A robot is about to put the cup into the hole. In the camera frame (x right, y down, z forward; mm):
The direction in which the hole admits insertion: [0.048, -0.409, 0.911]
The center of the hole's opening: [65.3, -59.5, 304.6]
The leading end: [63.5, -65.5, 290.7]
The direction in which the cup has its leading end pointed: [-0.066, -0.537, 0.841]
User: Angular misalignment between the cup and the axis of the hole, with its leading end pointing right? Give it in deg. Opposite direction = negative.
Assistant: -6.5
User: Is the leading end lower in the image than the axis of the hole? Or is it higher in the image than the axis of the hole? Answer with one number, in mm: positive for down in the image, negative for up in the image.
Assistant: -11.1
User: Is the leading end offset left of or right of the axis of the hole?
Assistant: left
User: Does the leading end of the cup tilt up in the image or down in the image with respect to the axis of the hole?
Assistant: up
